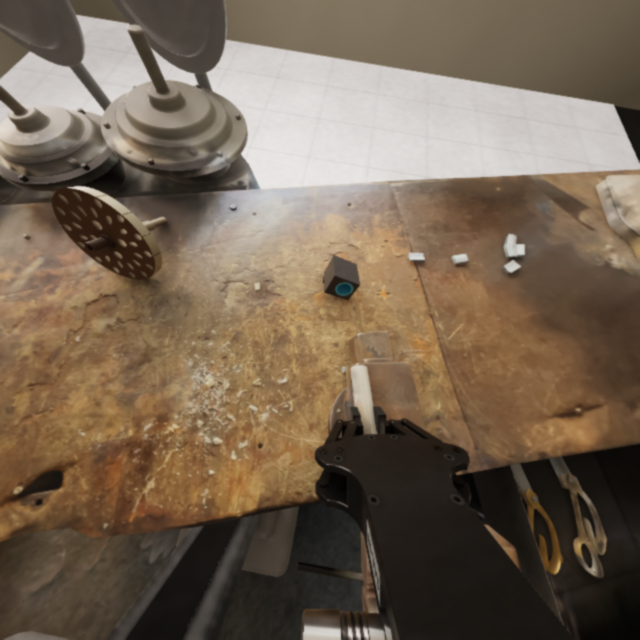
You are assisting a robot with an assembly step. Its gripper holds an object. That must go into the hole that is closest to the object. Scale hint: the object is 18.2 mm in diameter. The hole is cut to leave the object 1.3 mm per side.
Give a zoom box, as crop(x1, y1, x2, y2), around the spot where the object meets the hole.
crop(210, 220, 450, 460)
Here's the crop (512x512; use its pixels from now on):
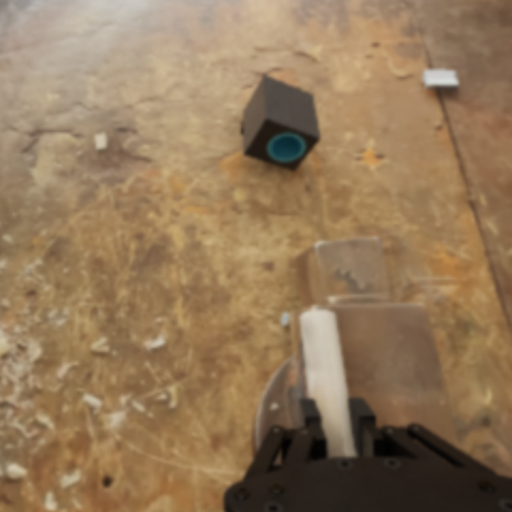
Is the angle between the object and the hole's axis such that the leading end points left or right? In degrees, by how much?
0.6° left
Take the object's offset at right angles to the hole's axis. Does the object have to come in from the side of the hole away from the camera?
Yes
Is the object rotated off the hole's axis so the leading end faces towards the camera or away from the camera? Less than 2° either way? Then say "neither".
Towards
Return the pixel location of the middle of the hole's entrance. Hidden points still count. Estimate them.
(286, 147)
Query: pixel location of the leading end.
(317, 315)
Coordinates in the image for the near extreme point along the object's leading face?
(316, 309)
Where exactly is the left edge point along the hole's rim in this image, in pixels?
(270, 149)
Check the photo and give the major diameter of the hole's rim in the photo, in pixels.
31
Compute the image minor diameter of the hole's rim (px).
23
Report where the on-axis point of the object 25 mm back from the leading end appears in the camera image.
(323, 365)
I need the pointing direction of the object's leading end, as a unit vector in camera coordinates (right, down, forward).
[-0.01, -0.83, 0.55]
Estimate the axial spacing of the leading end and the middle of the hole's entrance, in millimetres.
116
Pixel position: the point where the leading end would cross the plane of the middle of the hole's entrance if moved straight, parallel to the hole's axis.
(298, 160)
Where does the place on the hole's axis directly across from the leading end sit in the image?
(301, 305)
